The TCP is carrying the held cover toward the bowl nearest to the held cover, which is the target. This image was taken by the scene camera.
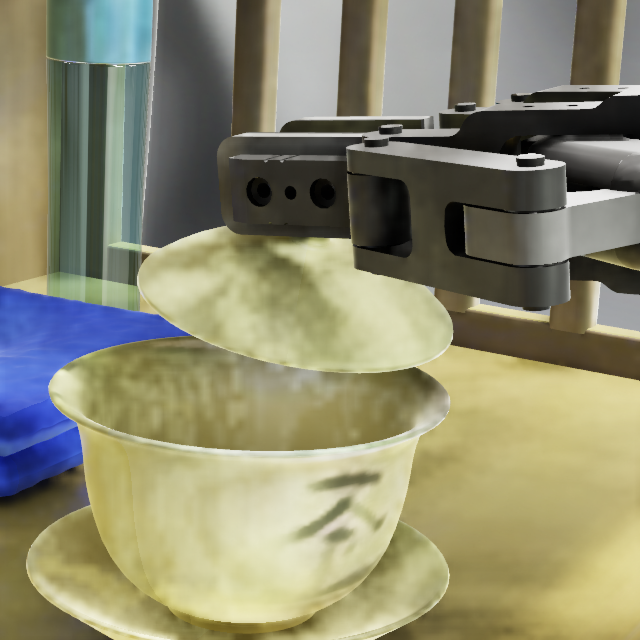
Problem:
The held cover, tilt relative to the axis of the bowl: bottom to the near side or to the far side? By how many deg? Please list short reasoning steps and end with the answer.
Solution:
If it were straight, the held cover would be seen about 76° from end-on
It's seen about 68° from end-on
Its back end leans 76 - 68 = 8° to the near side, so its bottom points to the far side
So: 8° to the far side
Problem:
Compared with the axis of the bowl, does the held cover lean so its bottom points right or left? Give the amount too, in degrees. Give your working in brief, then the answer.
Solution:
Bottom at [296, 302]
10 mm back along its center line: [303, 263]
If it were straight, that would be at [298, 261]
The difference has a component of 5.8 px right
At about 4.32 px/mm, that's 5.8 / 4.32 = 1.3 mm
Its back end leans asin(1.3 / 10) = 7° that way, so its bottom points left
So: 7° left
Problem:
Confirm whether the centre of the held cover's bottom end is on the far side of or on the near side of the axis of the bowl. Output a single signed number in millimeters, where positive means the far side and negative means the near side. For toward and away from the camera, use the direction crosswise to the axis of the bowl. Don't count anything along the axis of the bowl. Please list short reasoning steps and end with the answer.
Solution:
Bottom at [296, 302], bowl at [249, 389]
Gap along the axis ≈ 15.9 mm
Pushed straight in, it lands at [292, 368]
Its miss has a component of 23.3 px to the far side
Scale that way ≈ 1.21 px/mm
Offset = 23.3 / 1.21 = 19.3 mm
So: 19.3
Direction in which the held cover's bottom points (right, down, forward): [-0.19, 0.91, 0.38]
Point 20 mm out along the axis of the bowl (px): [252, 303]
